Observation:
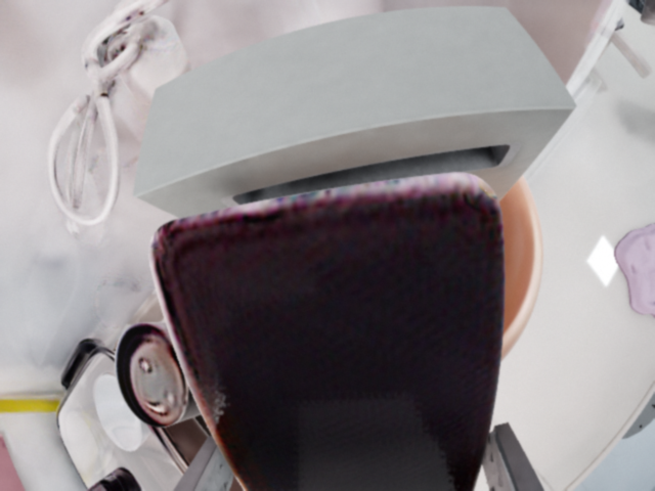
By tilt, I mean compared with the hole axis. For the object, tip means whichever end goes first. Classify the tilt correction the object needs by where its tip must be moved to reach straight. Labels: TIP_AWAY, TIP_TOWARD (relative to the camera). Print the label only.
TIP_AWAY
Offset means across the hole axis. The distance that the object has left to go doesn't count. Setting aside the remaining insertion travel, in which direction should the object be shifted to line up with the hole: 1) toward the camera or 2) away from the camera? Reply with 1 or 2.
2
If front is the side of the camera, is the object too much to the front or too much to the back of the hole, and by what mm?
Too much to the front, 22.4 mm.
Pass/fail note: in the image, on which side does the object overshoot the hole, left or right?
Left
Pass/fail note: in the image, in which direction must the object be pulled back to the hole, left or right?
Right
